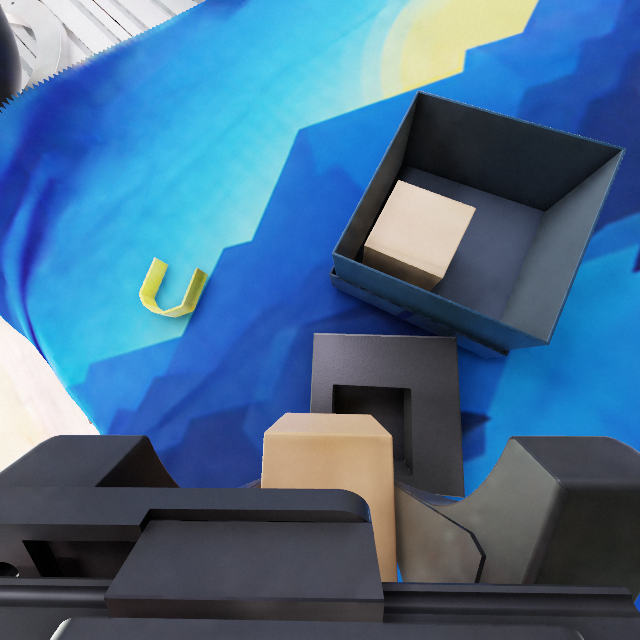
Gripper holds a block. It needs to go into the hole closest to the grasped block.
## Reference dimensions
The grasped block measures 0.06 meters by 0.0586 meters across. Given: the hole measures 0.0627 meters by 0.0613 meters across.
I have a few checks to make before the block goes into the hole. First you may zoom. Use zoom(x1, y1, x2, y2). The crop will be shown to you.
zoom(210, 320, 450, 560)
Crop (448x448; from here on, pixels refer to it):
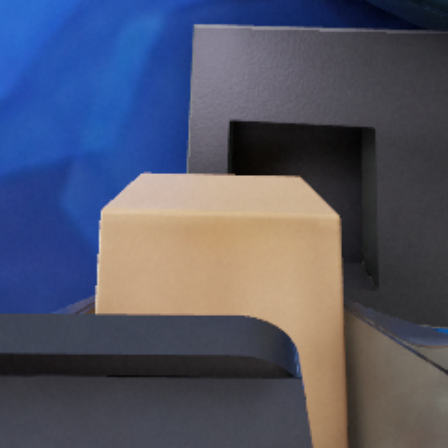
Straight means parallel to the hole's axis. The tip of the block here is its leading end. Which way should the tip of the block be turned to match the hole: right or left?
Right
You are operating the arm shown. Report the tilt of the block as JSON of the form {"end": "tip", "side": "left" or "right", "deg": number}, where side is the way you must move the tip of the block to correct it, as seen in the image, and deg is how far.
{"end": "tip", "side": "right", "deg": 5}
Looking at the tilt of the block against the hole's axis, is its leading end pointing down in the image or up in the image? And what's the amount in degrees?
down, 1°
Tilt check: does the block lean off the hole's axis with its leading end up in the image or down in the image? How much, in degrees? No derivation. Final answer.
down, 1°
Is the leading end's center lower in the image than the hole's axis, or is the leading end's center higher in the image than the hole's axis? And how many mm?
lower, 14.9 mm
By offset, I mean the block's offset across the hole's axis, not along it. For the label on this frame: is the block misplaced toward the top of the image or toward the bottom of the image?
Bottom
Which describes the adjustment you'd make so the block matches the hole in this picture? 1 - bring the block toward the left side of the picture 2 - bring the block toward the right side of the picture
2
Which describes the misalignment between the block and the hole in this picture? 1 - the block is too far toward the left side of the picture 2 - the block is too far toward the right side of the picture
1
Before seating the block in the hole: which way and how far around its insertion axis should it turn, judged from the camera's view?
clockwise 2°
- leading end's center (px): (219, 264)
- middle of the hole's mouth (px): (300, 201)
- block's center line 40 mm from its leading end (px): (218, 312)
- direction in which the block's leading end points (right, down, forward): [0.03, 0.20, 0.98]
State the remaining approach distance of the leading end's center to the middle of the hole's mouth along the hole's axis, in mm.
Unclear when looking along the axis: probably 18 to 41 mm. A side view would help.
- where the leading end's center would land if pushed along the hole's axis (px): (226, 237)
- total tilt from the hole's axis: 5°
